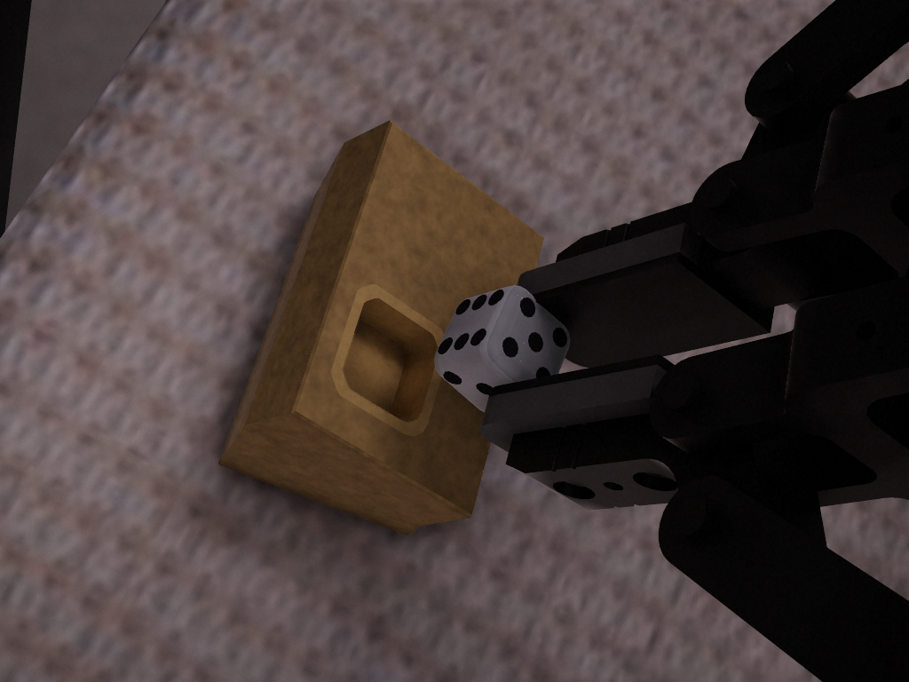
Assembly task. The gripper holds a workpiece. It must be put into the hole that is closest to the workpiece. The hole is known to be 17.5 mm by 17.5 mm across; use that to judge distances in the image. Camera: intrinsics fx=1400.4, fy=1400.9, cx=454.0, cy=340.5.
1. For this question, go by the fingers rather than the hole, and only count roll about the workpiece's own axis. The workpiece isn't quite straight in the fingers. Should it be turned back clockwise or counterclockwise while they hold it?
It should be turned back counterclockwise, 10 degrees.

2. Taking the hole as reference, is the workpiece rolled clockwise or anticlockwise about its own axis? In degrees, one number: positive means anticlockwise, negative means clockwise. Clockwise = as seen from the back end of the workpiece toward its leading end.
-8

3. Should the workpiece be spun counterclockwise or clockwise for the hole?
Counterclockwise

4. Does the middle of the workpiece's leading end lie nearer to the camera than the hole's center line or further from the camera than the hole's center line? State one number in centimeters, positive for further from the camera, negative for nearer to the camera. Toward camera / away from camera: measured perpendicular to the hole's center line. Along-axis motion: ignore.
0.45

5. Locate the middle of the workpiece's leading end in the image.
[470, 358]

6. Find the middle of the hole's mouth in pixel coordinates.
[392, 360]

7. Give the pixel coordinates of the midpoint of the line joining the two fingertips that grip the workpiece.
[568, 373]

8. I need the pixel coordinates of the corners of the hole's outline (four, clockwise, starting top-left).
[367, 290], [442, 340], [416, 429], [338, 381]

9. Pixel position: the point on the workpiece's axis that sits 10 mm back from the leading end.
[512, 347]

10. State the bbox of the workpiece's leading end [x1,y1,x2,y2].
[423, 296, 515, 420]

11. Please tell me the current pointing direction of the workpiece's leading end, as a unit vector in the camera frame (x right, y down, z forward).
[-0.65, 0.17, 0.74]

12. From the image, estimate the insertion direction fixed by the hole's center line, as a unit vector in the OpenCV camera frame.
[-0.66, 0.19, 0.73]

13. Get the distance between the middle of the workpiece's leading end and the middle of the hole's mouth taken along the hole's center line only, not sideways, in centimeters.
1.37 cm

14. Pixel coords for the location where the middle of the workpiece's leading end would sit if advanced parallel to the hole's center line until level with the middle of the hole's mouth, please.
[416, 373]

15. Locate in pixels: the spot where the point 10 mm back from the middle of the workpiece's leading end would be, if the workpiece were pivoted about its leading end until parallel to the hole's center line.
[513, 346]
